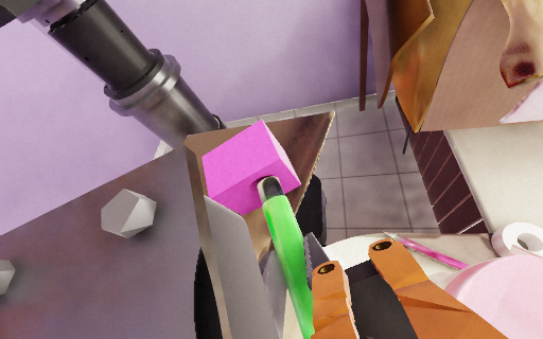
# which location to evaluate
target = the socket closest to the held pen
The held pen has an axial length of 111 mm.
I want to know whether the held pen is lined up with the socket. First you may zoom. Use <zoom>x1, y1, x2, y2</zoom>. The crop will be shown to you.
<zoom>190, 150, 310, 270</zoom>
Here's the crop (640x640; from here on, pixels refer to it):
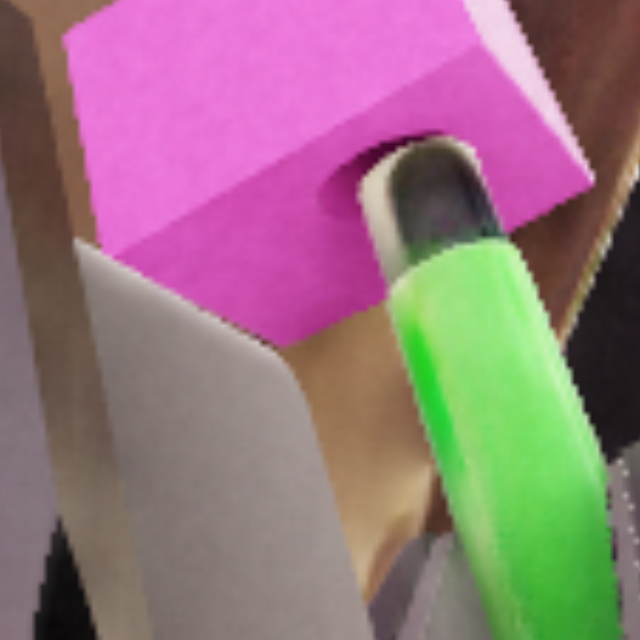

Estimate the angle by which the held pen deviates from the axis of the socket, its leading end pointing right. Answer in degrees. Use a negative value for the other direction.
1

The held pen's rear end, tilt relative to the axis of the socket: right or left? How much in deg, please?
left, 1°

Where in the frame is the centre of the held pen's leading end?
(412, 165)

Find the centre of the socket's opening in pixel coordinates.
(389, 176)

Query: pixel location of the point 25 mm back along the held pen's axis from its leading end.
(462, 304)

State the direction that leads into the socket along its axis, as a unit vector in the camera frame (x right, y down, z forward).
[-0.32, -0.75, 0.58]

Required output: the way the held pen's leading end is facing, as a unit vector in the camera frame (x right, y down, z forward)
[-0.29, -0.75, 0.59]

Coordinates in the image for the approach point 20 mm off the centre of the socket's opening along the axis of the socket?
(429, 284)

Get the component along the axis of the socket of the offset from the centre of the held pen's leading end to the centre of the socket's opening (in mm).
1 mm

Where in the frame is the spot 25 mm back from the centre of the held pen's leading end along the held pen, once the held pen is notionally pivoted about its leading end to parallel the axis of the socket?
(466, 303)

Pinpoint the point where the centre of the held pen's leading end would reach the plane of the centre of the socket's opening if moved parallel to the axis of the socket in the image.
(411, 162)

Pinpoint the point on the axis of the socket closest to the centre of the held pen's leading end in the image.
(391, 180)
